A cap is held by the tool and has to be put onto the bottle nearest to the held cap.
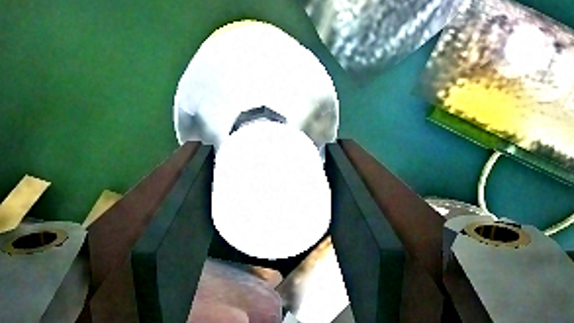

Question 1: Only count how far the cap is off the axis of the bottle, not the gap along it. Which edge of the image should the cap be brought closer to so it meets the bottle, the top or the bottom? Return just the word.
bottom

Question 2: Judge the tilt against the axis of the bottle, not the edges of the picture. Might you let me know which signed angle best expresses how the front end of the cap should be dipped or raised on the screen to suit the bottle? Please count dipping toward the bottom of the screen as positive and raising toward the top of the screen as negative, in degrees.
+12°

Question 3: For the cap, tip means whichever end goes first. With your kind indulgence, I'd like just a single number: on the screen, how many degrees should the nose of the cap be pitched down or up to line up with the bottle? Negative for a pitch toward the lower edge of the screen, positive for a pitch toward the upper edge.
-12°

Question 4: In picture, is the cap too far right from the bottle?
Yes

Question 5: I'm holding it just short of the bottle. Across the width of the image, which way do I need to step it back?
To the left.
